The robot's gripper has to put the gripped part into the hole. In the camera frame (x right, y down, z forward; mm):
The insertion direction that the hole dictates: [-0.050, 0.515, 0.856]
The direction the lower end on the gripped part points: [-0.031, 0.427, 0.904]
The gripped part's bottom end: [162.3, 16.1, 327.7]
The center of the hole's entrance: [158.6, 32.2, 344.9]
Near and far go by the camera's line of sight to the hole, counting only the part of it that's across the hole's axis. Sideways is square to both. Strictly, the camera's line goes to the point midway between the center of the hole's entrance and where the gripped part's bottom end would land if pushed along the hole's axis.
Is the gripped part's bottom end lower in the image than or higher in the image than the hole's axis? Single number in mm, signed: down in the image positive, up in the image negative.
-2.1
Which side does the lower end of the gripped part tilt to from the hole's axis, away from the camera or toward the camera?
away
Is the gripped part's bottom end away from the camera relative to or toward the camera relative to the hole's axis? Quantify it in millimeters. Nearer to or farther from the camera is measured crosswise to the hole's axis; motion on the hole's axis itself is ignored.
5.2 mm away
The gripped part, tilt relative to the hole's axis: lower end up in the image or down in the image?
up
